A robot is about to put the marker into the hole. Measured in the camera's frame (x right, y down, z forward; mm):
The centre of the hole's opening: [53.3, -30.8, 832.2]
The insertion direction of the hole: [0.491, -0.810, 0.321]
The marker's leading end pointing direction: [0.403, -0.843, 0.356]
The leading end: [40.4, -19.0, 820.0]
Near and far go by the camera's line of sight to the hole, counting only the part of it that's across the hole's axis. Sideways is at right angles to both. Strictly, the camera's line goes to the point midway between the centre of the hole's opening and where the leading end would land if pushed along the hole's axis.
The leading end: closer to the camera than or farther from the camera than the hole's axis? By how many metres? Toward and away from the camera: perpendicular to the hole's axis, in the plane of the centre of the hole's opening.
0.006 m closer

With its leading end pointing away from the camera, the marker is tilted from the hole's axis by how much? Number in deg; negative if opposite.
+2

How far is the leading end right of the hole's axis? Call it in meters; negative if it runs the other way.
-0.005

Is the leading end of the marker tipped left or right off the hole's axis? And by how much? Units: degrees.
5° left
